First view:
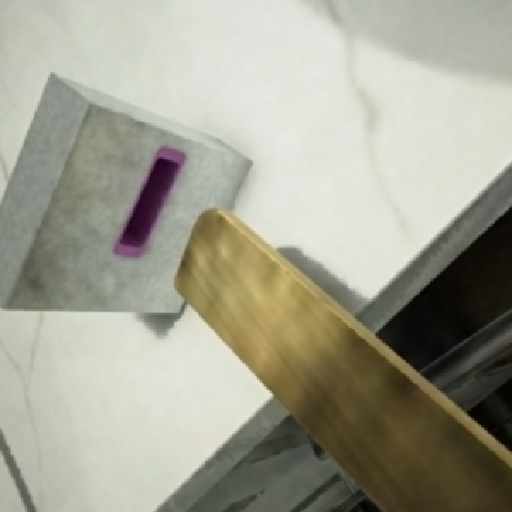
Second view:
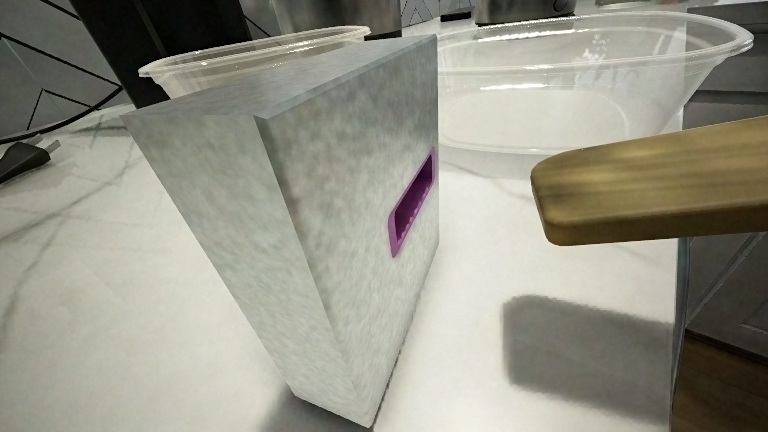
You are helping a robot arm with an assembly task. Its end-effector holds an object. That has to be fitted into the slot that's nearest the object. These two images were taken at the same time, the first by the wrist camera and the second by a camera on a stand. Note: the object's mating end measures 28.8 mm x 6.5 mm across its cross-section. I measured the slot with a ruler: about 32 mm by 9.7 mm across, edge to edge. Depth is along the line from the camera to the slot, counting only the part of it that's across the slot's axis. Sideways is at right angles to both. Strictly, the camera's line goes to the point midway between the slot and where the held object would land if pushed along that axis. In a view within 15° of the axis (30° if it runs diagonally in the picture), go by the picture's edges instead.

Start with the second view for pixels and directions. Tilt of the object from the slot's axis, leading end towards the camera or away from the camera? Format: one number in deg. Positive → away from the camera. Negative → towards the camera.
6.1

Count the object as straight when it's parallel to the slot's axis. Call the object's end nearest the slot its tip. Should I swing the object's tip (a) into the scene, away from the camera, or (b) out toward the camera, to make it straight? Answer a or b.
b

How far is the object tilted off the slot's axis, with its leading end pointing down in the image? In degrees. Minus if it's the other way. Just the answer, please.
13.6

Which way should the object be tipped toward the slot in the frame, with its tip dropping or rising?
rising

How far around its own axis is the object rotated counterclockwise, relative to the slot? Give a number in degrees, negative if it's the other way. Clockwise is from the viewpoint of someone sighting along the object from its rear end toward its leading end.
1.7

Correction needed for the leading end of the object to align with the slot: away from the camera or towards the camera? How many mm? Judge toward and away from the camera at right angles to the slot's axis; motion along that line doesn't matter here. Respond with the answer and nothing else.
away, 0.5 mm
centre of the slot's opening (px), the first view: (149, 204)
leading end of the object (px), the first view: (195, 242)
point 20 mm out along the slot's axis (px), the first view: (185, 233)
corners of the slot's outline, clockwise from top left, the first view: (158, 156), (180, 163), (141, 247), (118, 244)
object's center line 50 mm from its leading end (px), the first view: (280, 328)
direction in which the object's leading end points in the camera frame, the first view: [-0.55, -0.47, 0.69]
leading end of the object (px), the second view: (532, 196)
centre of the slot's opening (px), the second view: (416, 194)
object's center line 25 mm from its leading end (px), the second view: (681, 177)
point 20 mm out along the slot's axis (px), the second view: (497, 202)
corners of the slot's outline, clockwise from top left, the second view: (431, 152), (432, 181), (397, 247), (393, 213)
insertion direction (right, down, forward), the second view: [-0.92, -0.13, 0.37]
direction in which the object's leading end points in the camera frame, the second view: [-0.87, 0.10, 0.48]
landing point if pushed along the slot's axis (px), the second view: (417, 185)
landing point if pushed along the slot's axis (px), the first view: (145, 200)

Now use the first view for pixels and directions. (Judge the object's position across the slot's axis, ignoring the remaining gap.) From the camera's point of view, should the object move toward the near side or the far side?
Toward the far side.

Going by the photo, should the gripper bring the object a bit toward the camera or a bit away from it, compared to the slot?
A bit away from the camera, 2.4 mm.

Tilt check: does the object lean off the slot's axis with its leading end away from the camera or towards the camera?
away

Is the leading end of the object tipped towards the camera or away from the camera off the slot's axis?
away
